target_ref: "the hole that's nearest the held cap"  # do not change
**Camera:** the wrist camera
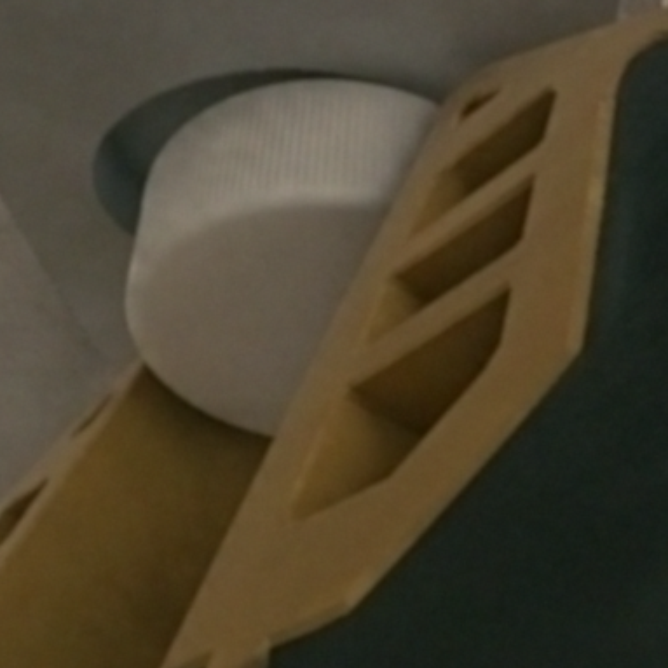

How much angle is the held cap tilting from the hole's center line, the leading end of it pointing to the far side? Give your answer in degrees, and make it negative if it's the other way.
13
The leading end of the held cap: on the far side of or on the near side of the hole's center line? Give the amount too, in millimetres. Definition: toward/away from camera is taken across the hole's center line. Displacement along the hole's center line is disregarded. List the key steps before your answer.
Leading end at (333, 226), hole at (281, 186)
Gap along the axis ≈ 4.4 mm
Pushed straight in, it lands at (331, 187)
Its miss has a component of 2.6 px to the far side
Scale that way ≈ 5.51 px/mm
Offset = 2.6 / 5.51 = 0.5 mm
Answer: far side, 0.5 mm
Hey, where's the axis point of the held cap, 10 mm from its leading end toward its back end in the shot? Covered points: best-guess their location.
(328, 308)
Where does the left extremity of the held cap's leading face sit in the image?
(146, 220)
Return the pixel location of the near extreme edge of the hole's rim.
(273, 68)
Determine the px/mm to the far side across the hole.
5.5
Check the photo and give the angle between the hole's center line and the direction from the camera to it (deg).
58°
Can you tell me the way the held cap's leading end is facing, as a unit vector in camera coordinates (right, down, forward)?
[-0.01, -0.63, 0.77]
